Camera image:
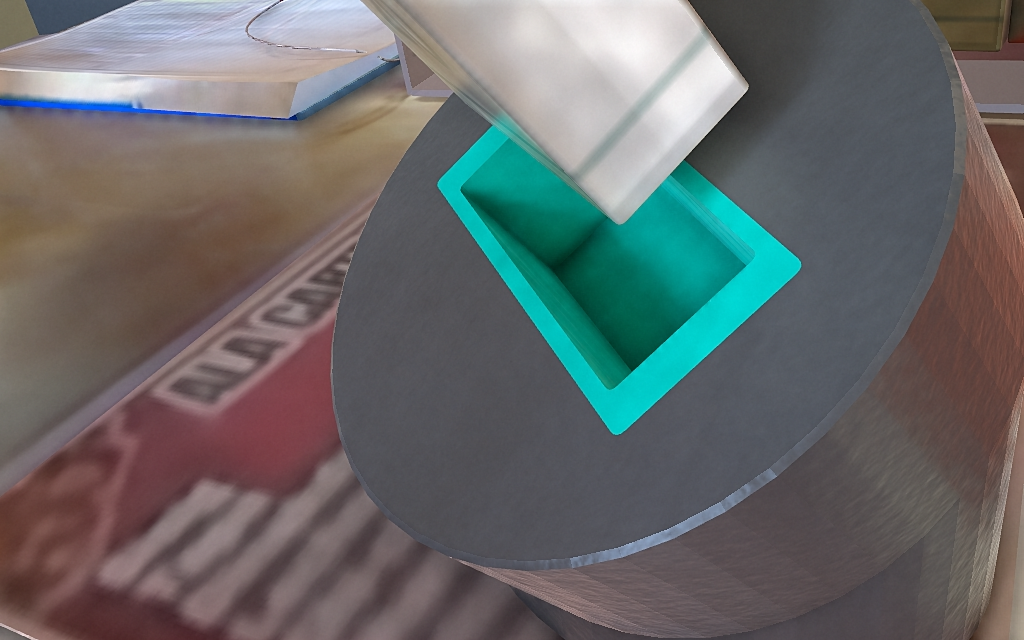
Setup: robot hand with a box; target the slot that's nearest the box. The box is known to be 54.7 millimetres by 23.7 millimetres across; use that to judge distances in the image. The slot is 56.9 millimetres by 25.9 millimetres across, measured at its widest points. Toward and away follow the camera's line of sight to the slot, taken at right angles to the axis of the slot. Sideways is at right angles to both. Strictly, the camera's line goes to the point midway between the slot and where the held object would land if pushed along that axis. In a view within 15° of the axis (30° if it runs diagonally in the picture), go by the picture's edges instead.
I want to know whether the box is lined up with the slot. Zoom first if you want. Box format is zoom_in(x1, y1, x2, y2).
zoom_in(290, 0, 870, 580)
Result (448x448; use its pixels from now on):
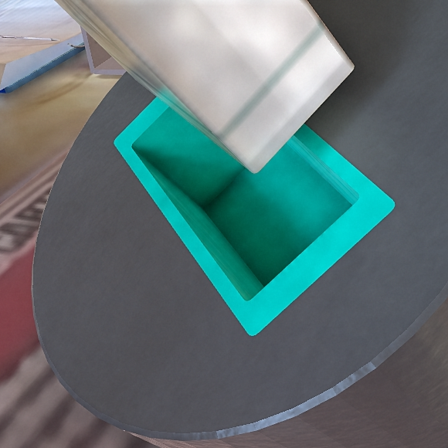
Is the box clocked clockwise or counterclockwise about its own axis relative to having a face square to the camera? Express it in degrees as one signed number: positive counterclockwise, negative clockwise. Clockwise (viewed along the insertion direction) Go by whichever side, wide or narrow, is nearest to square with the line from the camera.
9
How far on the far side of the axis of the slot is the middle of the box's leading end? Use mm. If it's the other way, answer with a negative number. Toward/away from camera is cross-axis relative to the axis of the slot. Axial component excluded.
9
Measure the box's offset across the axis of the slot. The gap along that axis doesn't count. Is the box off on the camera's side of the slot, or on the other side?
the other side
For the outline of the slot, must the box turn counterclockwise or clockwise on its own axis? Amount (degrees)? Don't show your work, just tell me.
5° clockwise
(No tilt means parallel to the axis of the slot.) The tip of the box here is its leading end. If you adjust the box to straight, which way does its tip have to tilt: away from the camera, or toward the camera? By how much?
Away from the camera, 4 degrees
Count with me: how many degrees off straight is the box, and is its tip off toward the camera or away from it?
4 degrees, toward the camera.
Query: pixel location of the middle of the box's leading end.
(228, 74)
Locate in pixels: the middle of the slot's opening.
(227, 167)
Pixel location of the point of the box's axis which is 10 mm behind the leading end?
(197, 39)
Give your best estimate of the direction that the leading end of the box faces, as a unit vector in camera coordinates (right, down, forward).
[0.62, 0.50, 0.61]
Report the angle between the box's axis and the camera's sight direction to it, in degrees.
58
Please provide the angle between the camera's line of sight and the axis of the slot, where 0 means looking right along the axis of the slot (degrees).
49
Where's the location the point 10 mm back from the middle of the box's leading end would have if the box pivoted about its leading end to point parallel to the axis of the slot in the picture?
(198, 40)
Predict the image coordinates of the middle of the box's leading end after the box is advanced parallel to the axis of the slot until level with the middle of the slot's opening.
(253, 103)
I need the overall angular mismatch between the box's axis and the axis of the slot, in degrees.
4
